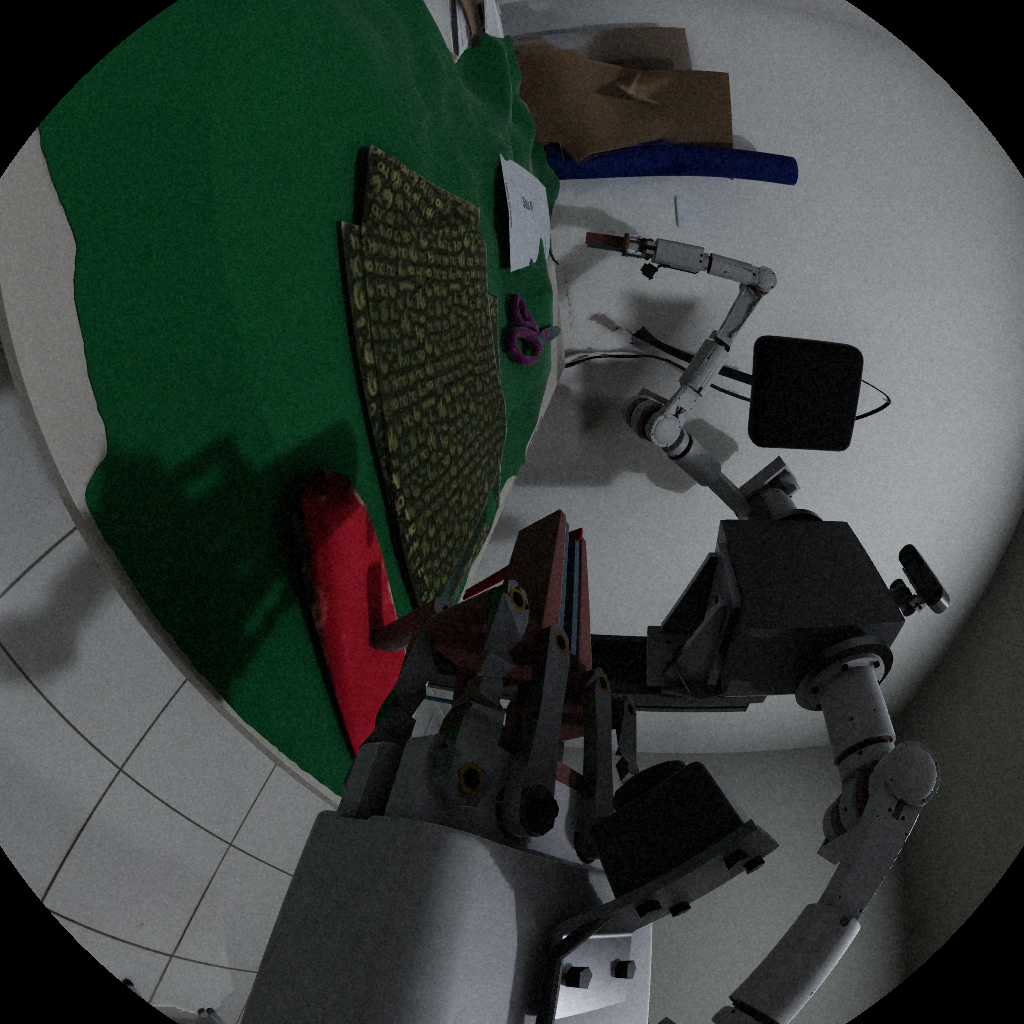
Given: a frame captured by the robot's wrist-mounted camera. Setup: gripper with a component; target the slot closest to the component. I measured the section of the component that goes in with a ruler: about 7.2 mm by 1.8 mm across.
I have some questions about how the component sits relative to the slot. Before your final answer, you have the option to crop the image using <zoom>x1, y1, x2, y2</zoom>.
<zoom>400, 530, 520, 650</zoom>
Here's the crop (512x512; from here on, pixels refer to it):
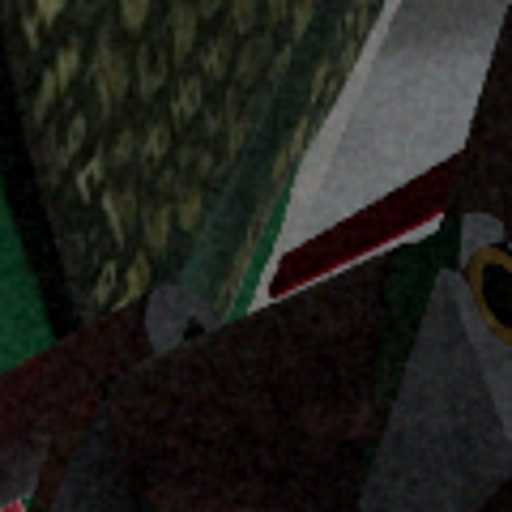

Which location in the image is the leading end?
(273, 280)

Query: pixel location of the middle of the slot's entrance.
(191, 342)

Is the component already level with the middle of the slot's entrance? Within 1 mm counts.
No

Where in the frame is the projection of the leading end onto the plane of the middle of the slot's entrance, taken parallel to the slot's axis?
(166, 338)

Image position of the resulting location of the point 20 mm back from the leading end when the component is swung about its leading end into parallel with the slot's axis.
(420, 199)

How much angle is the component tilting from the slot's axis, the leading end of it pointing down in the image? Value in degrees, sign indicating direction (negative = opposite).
0

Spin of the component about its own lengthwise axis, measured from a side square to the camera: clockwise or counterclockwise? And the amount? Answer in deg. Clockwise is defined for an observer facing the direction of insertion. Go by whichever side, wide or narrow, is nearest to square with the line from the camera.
Can't tell exactly from this view: somewhere between 9 deg counterclockwise and 37 deg counterclockwise. I'd look again from closer, or from another side.

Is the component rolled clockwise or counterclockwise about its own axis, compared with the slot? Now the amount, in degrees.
Can't tell exactly from this view: probably between 9 deg clockwise and 19 deg counterclockwise. I'd look again from closer, or from another side.

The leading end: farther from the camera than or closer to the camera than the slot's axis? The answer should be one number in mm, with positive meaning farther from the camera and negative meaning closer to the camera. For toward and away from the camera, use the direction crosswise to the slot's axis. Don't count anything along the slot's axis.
-4

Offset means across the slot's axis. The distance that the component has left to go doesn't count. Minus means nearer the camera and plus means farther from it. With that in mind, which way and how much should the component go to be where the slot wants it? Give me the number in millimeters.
+4 mm

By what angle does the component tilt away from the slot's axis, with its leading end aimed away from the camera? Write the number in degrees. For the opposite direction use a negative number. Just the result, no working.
0

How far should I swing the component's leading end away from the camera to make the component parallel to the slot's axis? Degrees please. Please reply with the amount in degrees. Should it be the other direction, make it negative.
0
